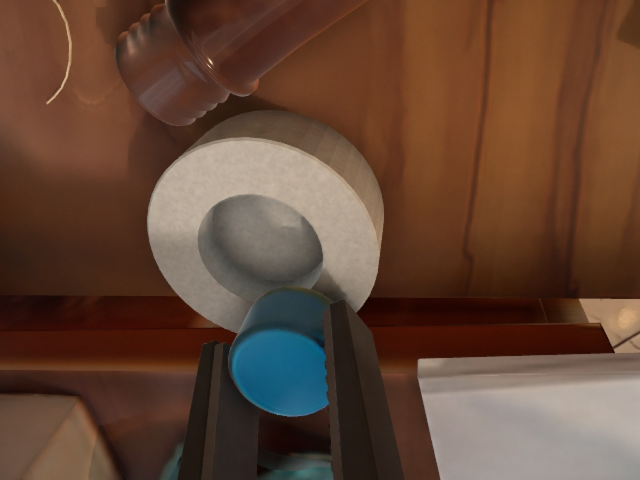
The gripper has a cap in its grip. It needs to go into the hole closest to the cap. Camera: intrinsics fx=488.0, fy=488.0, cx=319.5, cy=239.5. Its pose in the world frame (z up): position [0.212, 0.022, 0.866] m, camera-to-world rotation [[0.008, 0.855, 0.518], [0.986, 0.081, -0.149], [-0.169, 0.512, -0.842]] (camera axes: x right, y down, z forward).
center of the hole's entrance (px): [259, 252]
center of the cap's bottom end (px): [297, 330]
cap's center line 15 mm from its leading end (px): [287, 361]
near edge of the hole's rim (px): [277, 199]
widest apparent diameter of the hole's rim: 130 px
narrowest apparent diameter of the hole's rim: 104 px
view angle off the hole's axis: 36.7°
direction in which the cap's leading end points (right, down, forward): [0.15, -0.42, 0.90]
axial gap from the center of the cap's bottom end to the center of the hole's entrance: 2.9 mm
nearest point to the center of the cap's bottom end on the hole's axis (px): [256, 258]
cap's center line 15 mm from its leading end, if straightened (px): [286, 365]
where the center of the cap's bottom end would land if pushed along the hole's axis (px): [299, 324]
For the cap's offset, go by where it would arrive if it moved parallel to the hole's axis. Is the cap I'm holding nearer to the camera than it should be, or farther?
It's farther than it should be.
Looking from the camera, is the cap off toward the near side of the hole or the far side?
Far side
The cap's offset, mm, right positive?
19.3 mm
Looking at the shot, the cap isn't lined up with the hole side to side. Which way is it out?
Right
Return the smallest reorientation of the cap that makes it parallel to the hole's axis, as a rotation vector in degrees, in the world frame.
[1, 6, 0]
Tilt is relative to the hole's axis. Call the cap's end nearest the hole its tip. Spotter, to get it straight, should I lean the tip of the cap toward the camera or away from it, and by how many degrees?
Toward the camera, 6.3°
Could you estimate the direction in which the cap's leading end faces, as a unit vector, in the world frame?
[0.11, -0.02, -0.99]
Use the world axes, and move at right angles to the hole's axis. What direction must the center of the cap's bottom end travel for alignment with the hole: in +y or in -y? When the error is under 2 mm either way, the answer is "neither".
-y
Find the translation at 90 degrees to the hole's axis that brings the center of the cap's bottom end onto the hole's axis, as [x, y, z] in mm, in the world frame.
[-25.8, -11.1, 0.0]
